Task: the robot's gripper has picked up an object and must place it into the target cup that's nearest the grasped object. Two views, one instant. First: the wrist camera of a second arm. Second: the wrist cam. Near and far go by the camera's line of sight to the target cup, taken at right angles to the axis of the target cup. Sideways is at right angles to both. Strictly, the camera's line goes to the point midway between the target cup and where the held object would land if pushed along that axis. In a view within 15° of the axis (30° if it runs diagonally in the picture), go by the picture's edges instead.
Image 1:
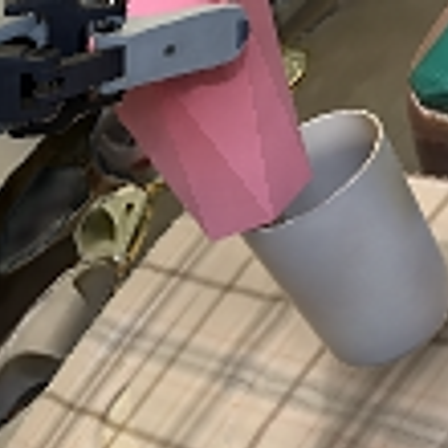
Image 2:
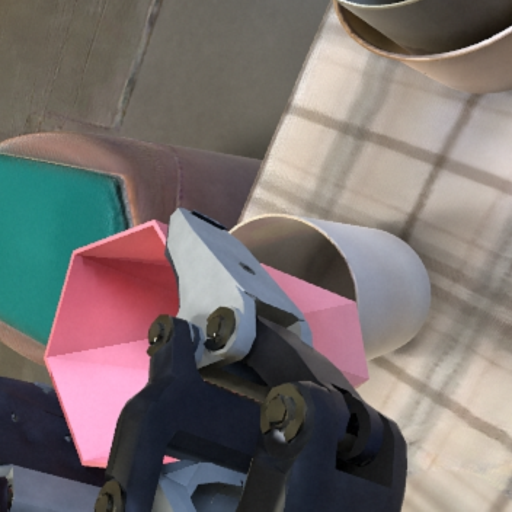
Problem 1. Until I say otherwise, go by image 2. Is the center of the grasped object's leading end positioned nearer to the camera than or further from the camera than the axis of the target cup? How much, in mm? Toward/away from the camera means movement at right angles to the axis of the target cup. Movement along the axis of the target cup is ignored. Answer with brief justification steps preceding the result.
Image 2: leading end at (303, 346), target cup at (271, 300)
Image 1: leading end at (251, 196), target cup at (302, 168)
Let g be the gap along the axis, d the offset away from image 2's camera, and s the offset downward in image 2
s ≈ 20.2 mm
In image 2 it looks -9.7 mm out along the axis: 0.49 g + 0.87 d - 0.08 s = -9.7
In image 1 it looks 2.4 mm out along the axis: 0.87 g + 0.46 d + 0.19 s = 2.4
Solving: g = 4.6 mm, d = -11.9 mm
Final answer: Nearer, 11.9 mm
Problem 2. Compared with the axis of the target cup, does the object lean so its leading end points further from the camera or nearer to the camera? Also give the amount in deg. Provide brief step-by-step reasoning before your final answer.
If it were straight, the object would be seen about 27° from end-on
It's seen about 30° from end-on
Its tail end leans 30 - 27 = 3° further from the camera, so its leading end points nearer to the camera
Final answer: Nearer, 3°
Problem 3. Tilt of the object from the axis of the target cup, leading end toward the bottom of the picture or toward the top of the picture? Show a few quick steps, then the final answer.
Leading end at (303, 346)
50 mm back along its center line: (222, 346)
If it were straight, that would be at (231, 362)
The difference has a component of 17.2 px toward the top of the picture
At about 3.11 px/mm, that's 17.2 / 3.11 = 5.5 mm
Its tail end leans asin(5.5 / 50) = 6° that way, so its leading end points toward the bottom of the picture
Final answer: Down
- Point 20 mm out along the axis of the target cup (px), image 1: (282, 134)
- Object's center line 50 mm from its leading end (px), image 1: (209, 101)
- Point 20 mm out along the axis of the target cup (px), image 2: (246, 302)
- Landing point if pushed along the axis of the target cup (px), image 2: (308, 345)
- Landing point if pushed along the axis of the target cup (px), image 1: (256, 204)
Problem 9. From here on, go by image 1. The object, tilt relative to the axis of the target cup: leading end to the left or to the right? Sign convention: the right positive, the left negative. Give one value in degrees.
-7
